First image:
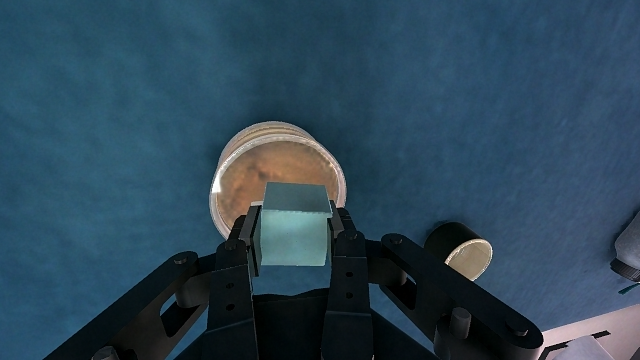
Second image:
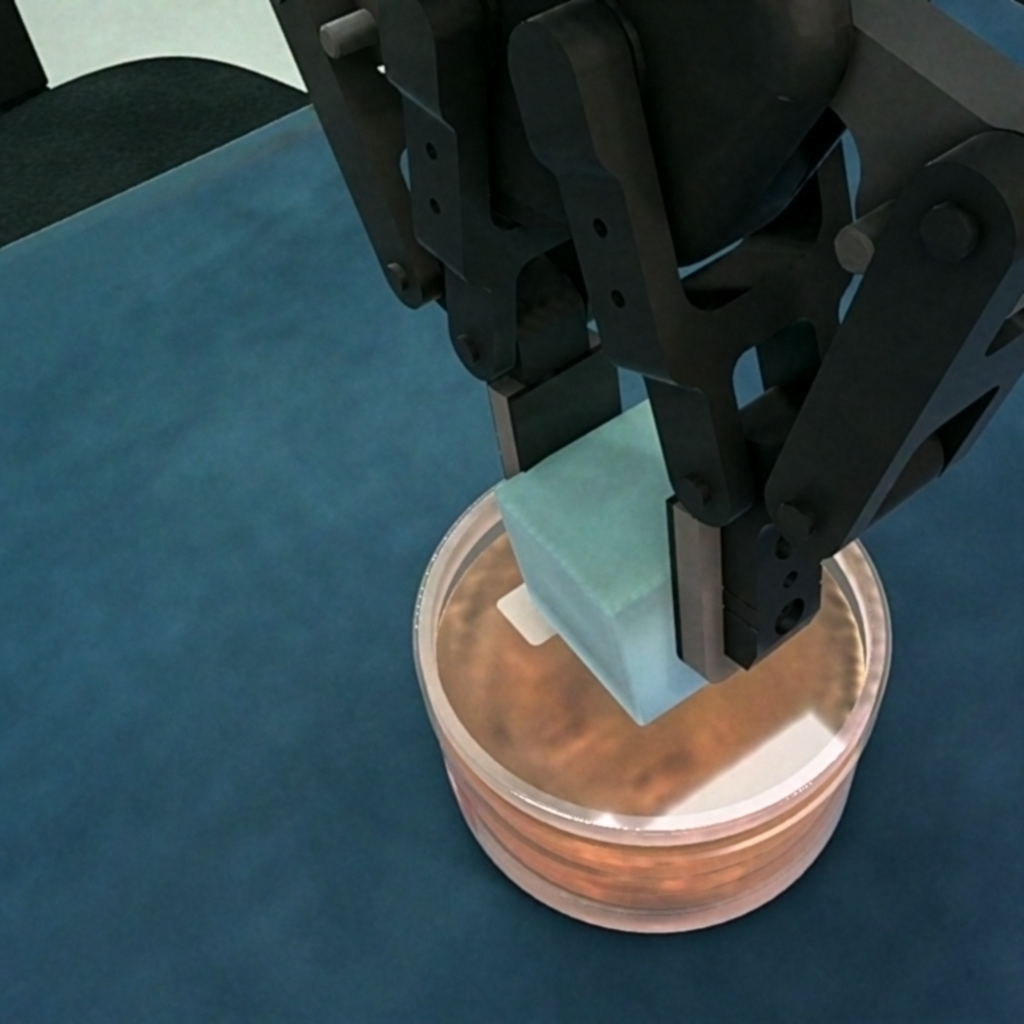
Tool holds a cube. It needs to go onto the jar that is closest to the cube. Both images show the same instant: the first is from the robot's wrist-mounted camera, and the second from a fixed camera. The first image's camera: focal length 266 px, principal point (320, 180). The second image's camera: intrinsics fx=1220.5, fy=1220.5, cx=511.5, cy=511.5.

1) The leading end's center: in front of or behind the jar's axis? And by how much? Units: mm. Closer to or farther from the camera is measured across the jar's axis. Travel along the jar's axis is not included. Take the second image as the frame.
4.9 mm in front
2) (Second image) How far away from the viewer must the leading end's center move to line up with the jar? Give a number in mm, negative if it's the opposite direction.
4.9
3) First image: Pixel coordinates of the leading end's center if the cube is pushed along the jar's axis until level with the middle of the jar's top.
(291, 202)
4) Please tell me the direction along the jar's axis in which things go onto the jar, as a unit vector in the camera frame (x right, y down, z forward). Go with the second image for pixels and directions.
[0.09, 0.62, 0.78]
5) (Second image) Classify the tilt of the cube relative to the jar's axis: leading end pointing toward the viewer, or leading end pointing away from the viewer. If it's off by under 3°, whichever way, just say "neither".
Toward
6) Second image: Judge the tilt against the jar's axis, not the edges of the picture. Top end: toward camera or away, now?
away
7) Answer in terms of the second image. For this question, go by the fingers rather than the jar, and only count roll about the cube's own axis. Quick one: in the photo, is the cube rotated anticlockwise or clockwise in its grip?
It's rotated clockwise in its grip.
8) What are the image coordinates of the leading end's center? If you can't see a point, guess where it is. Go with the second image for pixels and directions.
(666, 609)
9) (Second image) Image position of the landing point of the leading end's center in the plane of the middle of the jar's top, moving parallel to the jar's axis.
(665, 633)
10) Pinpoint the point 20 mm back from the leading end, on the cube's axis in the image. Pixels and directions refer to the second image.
(649, 534)
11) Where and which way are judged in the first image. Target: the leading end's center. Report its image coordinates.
(294, 208)
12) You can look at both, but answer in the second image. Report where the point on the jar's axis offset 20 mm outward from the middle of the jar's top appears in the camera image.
(647, 546)
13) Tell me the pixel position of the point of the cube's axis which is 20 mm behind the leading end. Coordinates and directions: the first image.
(294, 227)
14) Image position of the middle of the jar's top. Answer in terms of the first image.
(282, 202)
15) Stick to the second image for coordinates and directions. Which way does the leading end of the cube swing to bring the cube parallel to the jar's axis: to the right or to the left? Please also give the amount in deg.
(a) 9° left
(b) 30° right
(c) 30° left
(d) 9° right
a
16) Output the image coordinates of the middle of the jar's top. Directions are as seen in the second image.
(646, 610)
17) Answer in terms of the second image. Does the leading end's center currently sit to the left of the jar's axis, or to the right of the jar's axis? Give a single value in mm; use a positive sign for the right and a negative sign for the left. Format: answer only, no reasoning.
3.5
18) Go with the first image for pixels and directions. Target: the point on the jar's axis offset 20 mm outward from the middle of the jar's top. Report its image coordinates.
(287, 218)
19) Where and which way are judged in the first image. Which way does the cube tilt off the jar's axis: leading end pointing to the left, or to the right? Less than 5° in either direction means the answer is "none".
Right
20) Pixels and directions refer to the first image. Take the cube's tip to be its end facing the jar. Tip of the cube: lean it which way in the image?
Left
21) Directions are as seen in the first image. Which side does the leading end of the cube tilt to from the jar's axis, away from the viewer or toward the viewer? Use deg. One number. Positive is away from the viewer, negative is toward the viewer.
-1
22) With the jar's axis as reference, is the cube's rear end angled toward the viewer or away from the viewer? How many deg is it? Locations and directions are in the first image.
1° away
